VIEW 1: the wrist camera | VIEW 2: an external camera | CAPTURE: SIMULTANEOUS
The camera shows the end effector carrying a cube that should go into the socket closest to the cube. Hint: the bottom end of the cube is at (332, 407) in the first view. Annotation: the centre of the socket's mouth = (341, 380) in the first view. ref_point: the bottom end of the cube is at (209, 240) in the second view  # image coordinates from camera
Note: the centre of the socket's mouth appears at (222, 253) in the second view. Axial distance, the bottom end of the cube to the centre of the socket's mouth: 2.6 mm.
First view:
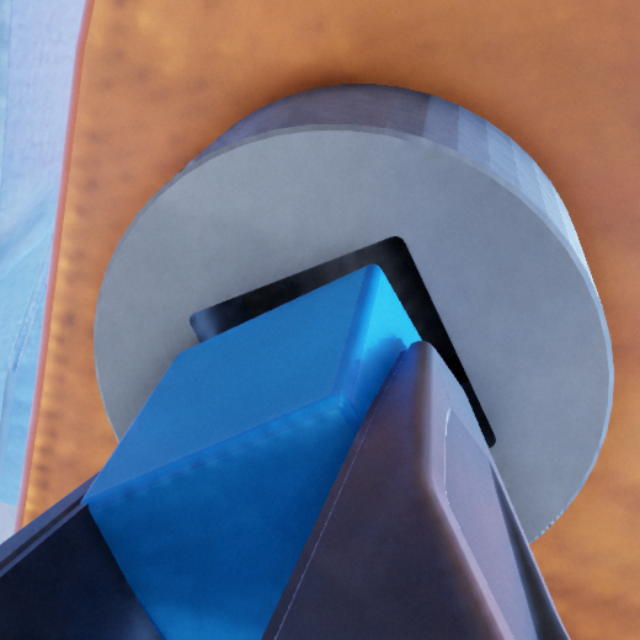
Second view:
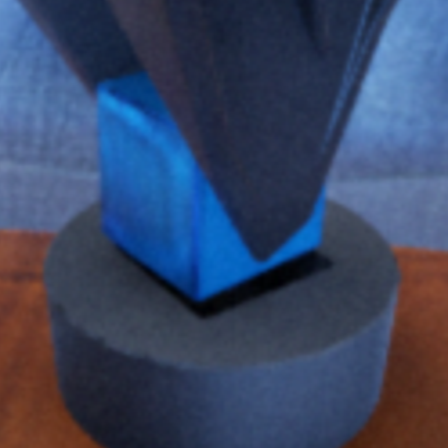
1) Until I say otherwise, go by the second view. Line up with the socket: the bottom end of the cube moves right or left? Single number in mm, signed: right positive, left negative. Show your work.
Leading end at (209, 240), socket at (222, 253)
Gap along the axis ≈ 2.6 mm
Pushed straight in, it lands at (209, 252)
Its miss has a component of 12.5 px left
Scale that way ≈ 5.45 px/mm
Offset = 12.5 / 5.45 = 2.3 mm
So: 2.3
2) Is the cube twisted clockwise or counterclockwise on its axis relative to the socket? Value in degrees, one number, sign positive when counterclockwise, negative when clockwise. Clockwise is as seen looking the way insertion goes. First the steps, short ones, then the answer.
Across its leading end, its midline runs from (144, 267) to (268, 215)
Matched to the socket, that would run from (140, 264) to (272, 217)
So it's rolled about 4° counterclockwise
So: 4
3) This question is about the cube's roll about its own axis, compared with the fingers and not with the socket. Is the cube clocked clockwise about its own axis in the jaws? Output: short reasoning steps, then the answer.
Across its leading end, its midline runs from (144, 267) to (268, 215)
Square in the fingers, that would run from (139, 264) to (273, 218)
So it's rolled about 5° counterclockwise
So: no
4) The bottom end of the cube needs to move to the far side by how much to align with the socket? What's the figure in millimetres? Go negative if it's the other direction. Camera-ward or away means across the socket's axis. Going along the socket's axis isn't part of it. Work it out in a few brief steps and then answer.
The second view: leading end at (209, 240), socket at (222, 253)
The first view: leading end at (332, 407), socket at (341, 380)
Let g be the gap along the axis, d the offset away from the second view's camera, and s the offset to the right in the second view
s ≈ -2.3 mm
In the second view it looks 2.4 mm out along the axis: 0.85 g + 0.53 d = 2.4
In the first view it looks -0.3 mm across the axis (right is positive): -1.0 d - 0.03 s = -0.3
Solving: g = 2.6 mm, d = 0.4 mm
So: -0.4
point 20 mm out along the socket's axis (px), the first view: (314, 481)
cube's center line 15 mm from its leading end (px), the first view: (311, 484)
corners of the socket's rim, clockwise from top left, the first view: (185, 316), (400, 233), (500, 446), (289, 511)
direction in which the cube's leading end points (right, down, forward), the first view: [0.15, -0.28, 0.95]
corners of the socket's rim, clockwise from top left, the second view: (110, 242), (238, 200), (337, 264), (201, 320)
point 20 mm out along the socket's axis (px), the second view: (225, 154)
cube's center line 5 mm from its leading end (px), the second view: (210, 216)
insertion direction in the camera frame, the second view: [-0.07, 0.86, 0.50]
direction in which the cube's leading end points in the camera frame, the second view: [-0.07, 0.86, 0.50]
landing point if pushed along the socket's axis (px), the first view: (335, 395)
